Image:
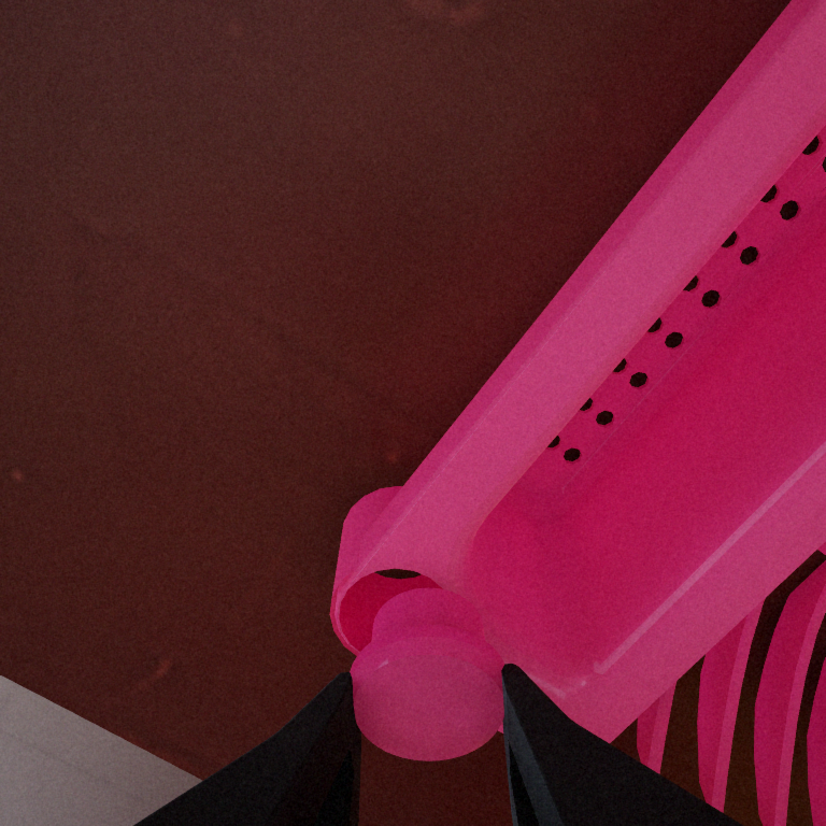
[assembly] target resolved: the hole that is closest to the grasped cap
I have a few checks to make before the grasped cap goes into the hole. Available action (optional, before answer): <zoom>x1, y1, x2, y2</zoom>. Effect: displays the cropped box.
<zoom>300, 520, 590, 810</zoom>
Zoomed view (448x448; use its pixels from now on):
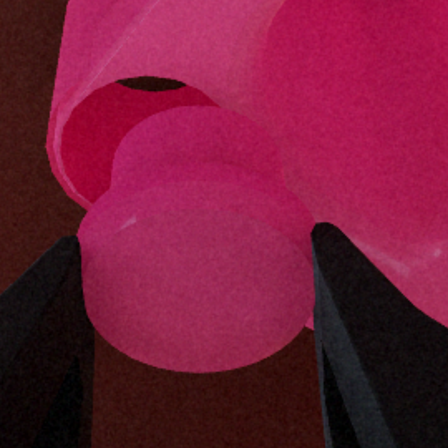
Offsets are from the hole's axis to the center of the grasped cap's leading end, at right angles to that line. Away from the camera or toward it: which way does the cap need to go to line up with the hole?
away
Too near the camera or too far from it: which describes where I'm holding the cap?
Too near the camera.
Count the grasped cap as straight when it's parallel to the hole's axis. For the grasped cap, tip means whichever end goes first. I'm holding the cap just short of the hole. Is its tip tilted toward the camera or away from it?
Toward the camera.
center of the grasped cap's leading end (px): [197, 171]
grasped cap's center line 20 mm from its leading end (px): [198, 294]
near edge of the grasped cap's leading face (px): [199, 105]
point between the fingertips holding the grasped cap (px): [200, 273]
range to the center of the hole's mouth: 18.2 cm
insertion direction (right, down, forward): [0.01, -0.40, 0.92]
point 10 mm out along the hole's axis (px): [146, 199]
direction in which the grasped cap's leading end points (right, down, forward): [0.01, -0.49, 0.87]
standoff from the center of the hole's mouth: 7 mm
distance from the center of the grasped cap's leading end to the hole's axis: 7 mm
